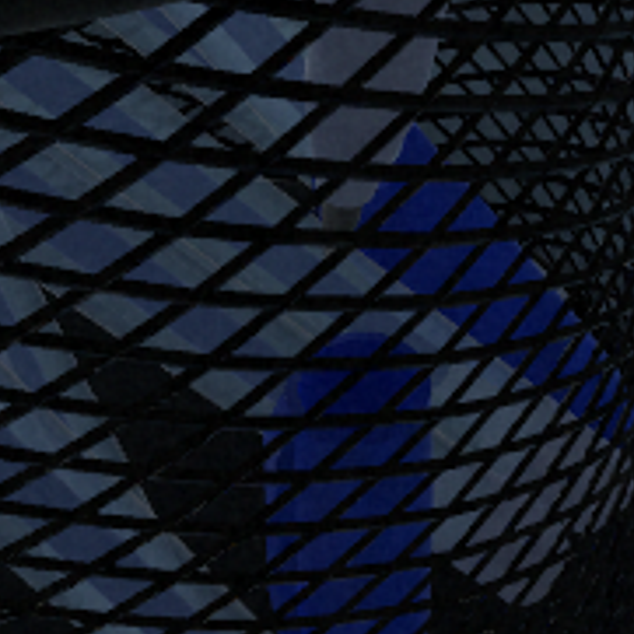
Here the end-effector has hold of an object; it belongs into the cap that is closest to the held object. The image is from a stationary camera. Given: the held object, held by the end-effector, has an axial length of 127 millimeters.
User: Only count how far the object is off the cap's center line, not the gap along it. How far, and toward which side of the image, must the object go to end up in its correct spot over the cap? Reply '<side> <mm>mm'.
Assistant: right 1.3mm
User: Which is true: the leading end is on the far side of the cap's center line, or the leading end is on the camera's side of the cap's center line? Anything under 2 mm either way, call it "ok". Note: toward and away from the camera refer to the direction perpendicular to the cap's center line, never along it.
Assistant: camera's side
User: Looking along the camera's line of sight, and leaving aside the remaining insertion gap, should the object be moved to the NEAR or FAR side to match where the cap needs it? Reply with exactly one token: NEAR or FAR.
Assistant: FAR
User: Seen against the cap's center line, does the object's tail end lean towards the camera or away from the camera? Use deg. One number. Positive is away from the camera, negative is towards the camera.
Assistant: 0
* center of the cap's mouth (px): (357, 385)
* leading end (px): (330, 266)
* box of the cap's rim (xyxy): [298, 339, 417, 433]
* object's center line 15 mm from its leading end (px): (369, 59)
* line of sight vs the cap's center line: 40°
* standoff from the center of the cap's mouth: 15.9 mm
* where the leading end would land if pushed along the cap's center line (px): (338, 451)
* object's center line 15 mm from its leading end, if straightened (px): (320, 59)
